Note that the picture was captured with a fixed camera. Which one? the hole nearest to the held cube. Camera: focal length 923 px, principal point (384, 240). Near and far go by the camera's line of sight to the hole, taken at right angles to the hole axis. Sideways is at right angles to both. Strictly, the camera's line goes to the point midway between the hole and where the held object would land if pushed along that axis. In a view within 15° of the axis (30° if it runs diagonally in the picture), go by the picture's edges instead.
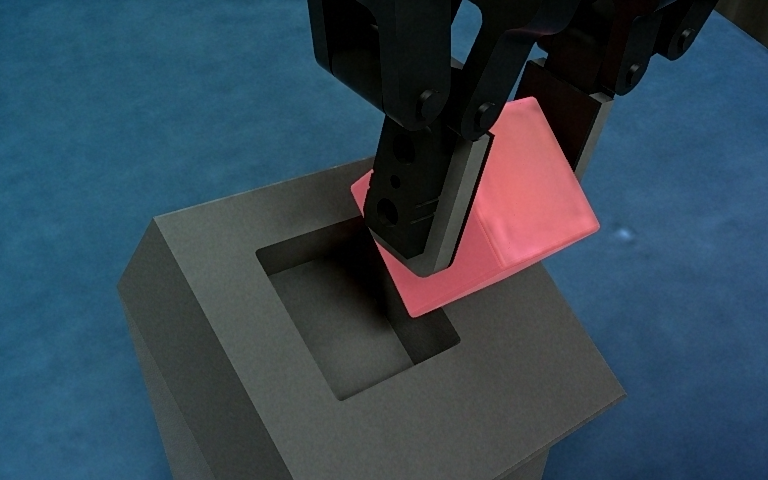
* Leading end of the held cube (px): (429, 234)
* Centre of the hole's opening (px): (361, 298)
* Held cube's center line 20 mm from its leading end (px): (478, 203)
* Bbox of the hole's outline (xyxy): [253, 208, 462, 403]
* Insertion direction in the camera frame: [-0.46, 0.49, 0.74]
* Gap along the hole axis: 3.6 mm
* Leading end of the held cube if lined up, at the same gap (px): (368, 291)
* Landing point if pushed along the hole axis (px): (422, 241)
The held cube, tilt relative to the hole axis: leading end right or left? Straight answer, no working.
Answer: Left
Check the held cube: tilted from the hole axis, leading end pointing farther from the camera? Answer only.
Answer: Yes
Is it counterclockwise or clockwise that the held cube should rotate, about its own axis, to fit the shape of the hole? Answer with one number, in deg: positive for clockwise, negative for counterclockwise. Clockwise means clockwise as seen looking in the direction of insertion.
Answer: -0.2
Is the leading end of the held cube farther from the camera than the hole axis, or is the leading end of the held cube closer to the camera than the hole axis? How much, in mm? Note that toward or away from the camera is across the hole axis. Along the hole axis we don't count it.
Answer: 27.4 mm farther
